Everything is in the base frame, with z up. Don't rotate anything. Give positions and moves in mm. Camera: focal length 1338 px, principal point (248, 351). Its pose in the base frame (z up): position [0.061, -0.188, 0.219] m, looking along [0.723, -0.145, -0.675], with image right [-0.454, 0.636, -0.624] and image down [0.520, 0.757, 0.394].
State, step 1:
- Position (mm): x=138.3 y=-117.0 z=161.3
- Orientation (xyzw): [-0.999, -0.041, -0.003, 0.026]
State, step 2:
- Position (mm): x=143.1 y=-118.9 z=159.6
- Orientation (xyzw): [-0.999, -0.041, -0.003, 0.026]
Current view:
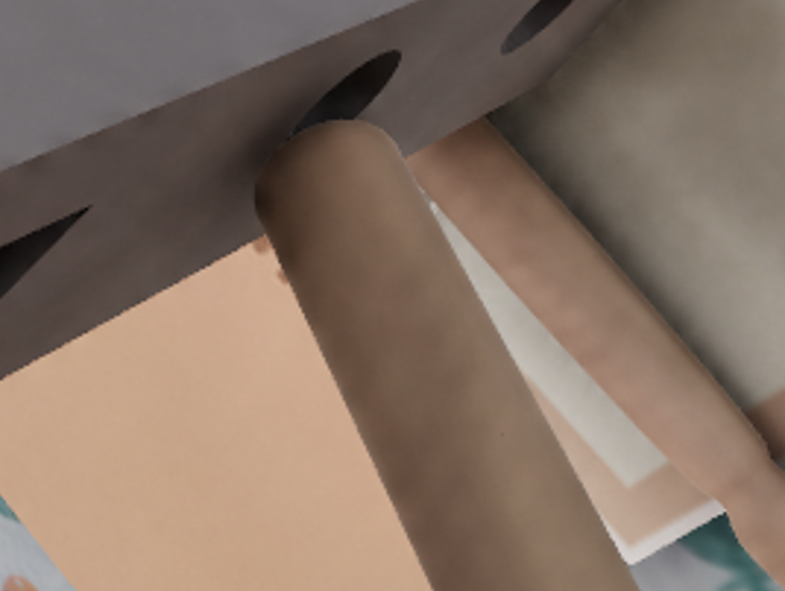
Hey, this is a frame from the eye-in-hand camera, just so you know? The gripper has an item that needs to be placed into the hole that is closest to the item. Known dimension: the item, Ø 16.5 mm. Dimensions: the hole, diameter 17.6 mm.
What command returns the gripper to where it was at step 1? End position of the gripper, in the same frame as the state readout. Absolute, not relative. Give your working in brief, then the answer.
Now at x=143.1 y=-118.9 z=159.6
Move by x=-4.8 y=1.9 z=1.7
x: 143.1 - 4.8 = 138.3
y: -118.9 + 1.9 = -117.0
z: 159.6 + 1.7 = 161.3
=> x=138.3 y=-117.0 z=161.3
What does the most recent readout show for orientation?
[-0.999, -0.041, -0.003, 0.026]
